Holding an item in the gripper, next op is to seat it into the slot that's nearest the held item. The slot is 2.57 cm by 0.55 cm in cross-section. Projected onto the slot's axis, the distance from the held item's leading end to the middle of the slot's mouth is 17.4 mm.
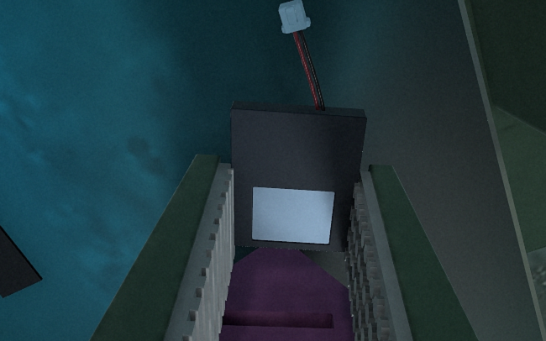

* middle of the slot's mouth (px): (275, 319)
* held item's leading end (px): (290, 242)
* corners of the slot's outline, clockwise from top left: (219, 309), (332, 313), (334, 328), (215, 324)
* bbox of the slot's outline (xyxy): [215, 309, 334, 328]
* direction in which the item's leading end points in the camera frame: [-0.07, 0.85, 0.52]
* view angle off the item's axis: 53.8 degrees
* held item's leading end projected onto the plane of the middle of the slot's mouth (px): (286, 310)
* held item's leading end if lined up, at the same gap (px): (279, 249)
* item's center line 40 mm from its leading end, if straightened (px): (300, 49)

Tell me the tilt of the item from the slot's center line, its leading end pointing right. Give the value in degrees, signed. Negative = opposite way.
-0.4

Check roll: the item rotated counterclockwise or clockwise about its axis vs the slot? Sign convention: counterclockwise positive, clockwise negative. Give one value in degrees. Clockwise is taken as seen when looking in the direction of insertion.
-1.6

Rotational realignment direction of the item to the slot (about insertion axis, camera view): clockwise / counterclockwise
counterclockwise

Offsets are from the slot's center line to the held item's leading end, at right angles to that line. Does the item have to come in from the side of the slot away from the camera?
Yes

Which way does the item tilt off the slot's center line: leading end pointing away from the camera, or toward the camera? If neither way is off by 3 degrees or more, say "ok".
away

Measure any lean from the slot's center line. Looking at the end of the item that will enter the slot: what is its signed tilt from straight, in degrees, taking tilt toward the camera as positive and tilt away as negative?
-8.6°
